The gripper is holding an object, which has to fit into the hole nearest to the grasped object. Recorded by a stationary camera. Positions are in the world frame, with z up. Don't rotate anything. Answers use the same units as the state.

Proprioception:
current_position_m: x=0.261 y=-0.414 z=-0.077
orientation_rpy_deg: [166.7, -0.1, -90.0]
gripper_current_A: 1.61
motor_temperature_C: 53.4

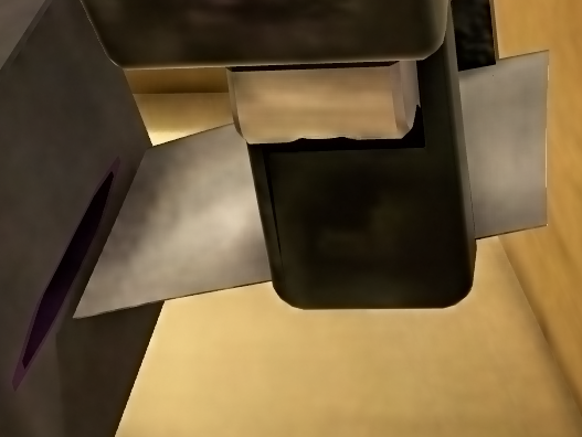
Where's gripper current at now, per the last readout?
1.61 A

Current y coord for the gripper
-0.414 m
